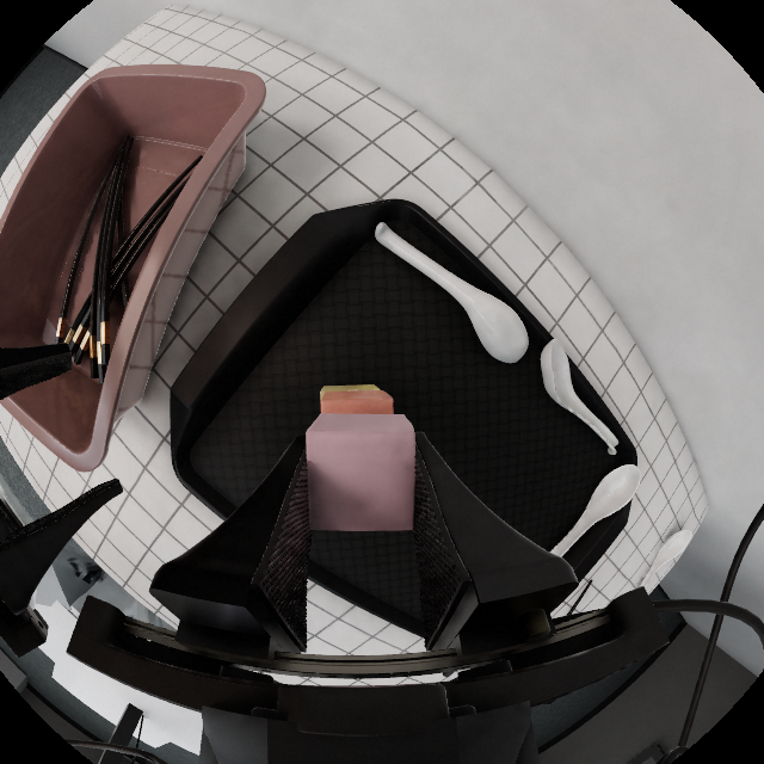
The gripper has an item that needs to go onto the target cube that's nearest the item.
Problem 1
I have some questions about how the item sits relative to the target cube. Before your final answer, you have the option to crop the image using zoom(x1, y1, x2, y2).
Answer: zoom(260, 350, 440, 530)
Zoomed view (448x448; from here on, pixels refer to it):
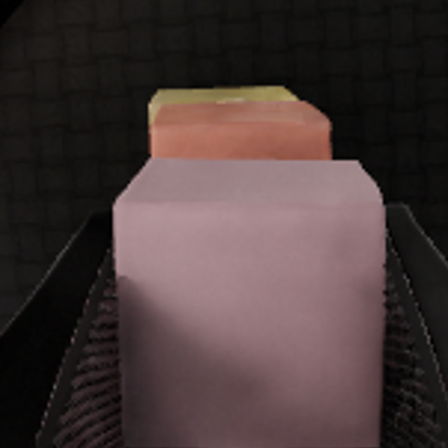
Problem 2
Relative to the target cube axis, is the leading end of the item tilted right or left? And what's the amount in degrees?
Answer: right, 4°
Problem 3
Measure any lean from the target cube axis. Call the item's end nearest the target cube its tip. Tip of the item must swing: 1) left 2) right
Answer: 1
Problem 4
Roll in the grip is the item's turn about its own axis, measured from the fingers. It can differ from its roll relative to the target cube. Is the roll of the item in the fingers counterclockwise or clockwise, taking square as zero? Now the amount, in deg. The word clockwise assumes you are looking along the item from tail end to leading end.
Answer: clockwise, 1°
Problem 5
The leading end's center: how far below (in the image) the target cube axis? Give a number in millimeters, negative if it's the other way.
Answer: 3
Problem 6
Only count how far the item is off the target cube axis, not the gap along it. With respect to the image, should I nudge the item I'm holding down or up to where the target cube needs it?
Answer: up
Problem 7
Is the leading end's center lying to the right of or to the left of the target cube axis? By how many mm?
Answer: right, 1 mm
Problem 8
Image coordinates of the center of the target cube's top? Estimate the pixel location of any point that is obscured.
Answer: (243, 211)
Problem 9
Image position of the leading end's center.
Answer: (253, 260)
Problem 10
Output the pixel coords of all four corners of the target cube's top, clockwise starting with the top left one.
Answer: (148, 124), (331, 117), (334, 292), (158, 300)
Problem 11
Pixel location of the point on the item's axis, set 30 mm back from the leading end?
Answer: (251, 325)
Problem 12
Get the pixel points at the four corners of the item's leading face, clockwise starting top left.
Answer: (147, 157), (359, 159), (353, 354), (152, 353)
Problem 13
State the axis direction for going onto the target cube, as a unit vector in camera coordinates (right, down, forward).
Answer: [-0.11, -0.08, 0.99]
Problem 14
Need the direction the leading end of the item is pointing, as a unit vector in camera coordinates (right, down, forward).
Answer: [-0.05, -0.07, 1.00]
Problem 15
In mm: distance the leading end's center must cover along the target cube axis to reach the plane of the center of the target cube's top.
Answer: Can't tell exactly from nearly end-on: roughly 18 to 35 mm. A look from the side would help.
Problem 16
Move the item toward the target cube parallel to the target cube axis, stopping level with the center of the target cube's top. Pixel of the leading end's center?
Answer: (246, 225)
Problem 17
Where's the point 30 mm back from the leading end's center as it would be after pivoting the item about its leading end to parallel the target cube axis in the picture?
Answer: (266, 327)
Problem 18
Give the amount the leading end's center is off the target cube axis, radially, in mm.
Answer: 3 mm
